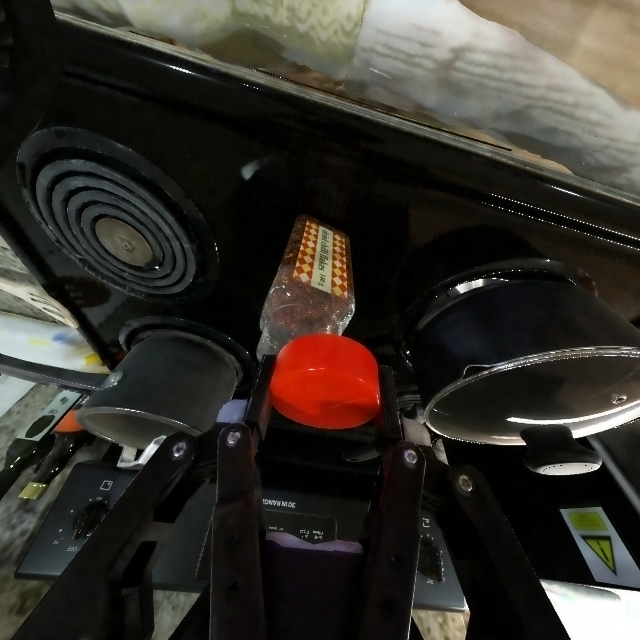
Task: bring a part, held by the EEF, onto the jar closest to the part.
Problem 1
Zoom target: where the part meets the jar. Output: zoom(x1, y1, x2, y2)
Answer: zoom(220, 250, 480, 510)
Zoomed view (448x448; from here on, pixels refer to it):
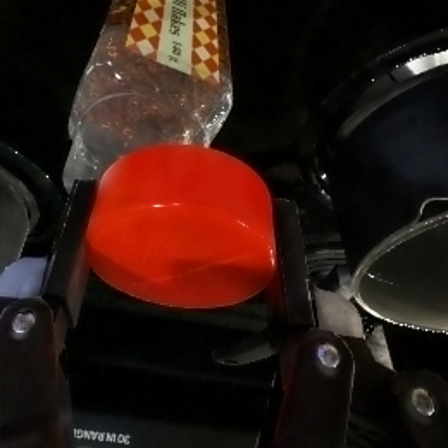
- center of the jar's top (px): [134, 190]
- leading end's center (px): [183, 204]
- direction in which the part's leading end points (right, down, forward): [0.10, -0.65, 0.75]
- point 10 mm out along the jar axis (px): [129, 215]
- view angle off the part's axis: 53°
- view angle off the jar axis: 56°
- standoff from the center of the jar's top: 7.1 mm
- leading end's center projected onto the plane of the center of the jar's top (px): [184, 186]
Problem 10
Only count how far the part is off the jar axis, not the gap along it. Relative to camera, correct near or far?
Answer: Far
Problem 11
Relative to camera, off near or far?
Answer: Near
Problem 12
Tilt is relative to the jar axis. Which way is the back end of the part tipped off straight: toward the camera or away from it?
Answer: The back end is tipped toward the camera.
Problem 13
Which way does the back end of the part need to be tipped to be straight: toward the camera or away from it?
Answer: The back end needs to be tipped away from the camera.
